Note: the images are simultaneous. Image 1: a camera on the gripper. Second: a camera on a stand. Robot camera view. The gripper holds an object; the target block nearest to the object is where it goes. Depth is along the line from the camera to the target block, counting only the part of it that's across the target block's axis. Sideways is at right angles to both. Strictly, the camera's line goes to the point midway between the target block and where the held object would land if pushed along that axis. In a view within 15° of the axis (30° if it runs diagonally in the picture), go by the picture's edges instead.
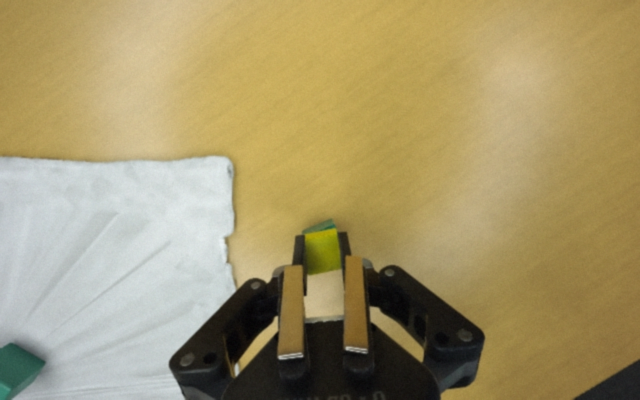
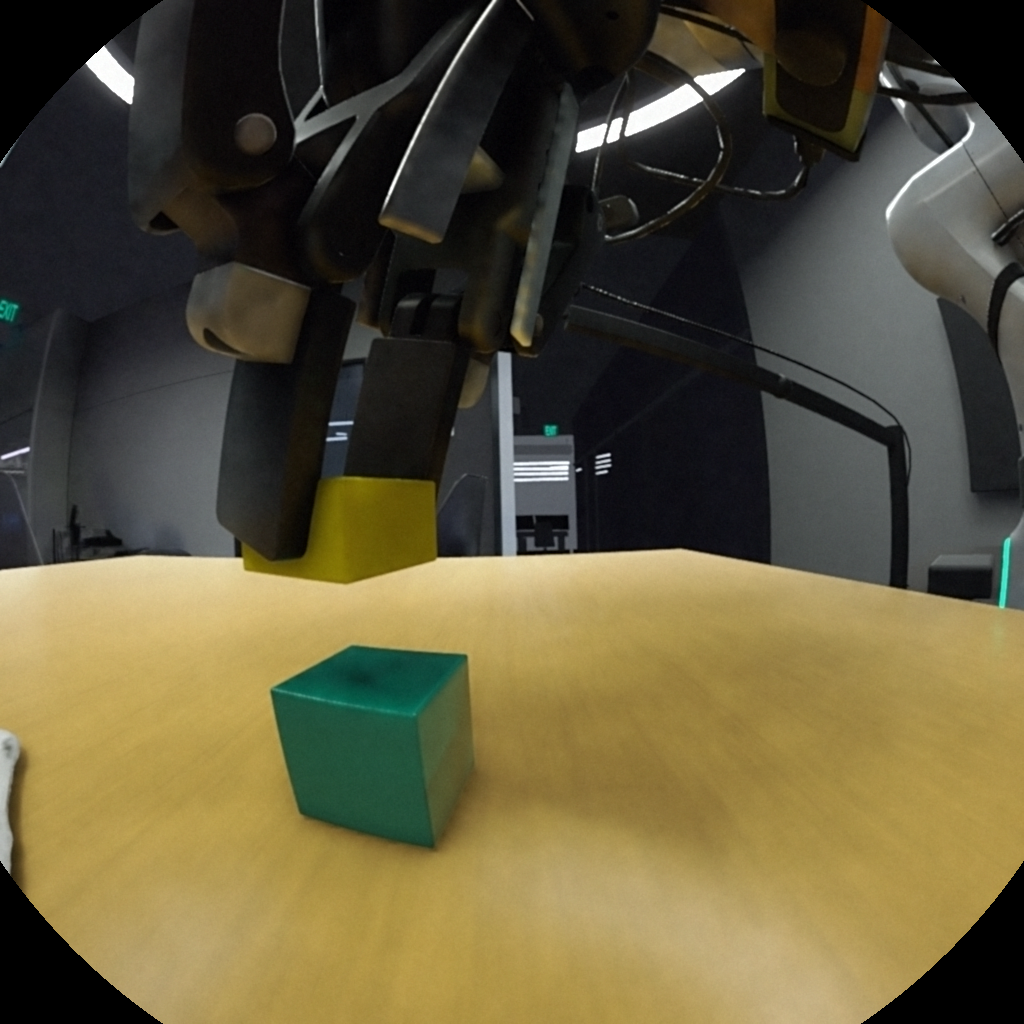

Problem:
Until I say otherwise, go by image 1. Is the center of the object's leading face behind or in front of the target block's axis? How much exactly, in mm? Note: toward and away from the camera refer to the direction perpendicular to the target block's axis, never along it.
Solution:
In front, 4.9 mm
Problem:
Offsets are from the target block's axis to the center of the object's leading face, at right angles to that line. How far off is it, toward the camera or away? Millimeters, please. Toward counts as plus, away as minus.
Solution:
+4.9 mm
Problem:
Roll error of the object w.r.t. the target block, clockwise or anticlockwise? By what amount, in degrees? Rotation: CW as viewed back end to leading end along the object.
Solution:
Clockwise, 11°
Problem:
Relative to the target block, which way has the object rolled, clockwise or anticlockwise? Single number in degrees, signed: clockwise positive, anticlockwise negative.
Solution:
11
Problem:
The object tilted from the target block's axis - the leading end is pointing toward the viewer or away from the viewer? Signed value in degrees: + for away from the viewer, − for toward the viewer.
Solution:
-1
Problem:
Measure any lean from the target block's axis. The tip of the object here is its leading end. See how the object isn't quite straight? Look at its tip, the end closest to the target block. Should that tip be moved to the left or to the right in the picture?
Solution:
Left
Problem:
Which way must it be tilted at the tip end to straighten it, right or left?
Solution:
left
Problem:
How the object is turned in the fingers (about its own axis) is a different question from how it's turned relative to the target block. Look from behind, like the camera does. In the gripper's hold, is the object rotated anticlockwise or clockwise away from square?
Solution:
It's rotated anticlockwise by 6 degrees.
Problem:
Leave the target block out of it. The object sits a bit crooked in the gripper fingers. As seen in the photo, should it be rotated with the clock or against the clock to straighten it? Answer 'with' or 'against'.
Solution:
with
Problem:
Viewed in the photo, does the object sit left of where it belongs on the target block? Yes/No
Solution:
Yes
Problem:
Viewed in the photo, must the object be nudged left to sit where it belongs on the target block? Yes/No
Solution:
No
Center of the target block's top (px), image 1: (324, 246)
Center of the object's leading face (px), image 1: (322, 248)
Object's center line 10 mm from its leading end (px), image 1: (322, 252)
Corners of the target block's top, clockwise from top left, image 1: (300, 238), (334, 224), (347, 254), (314, 268)
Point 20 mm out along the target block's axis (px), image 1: (325, 254)
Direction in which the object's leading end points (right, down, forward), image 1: [-0.01, -0.16, 0.99]
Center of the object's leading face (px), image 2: (340, 567)
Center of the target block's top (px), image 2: (375, 671)
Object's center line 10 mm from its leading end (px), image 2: (338, 510)
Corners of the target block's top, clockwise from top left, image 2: (266, 688), (351, 643), (469, 652), (416, 715)
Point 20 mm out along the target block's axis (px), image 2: (367, 563)
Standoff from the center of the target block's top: 19.2 mm
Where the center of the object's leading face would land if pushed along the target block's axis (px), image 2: (349, 669)
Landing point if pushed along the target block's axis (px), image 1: (321, 241)
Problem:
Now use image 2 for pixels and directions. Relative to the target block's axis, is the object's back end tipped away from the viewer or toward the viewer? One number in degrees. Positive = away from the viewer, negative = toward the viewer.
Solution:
-2
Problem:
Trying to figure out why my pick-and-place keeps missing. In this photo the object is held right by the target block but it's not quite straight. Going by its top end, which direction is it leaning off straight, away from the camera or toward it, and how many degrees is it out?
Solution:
Toward the camera, 2°
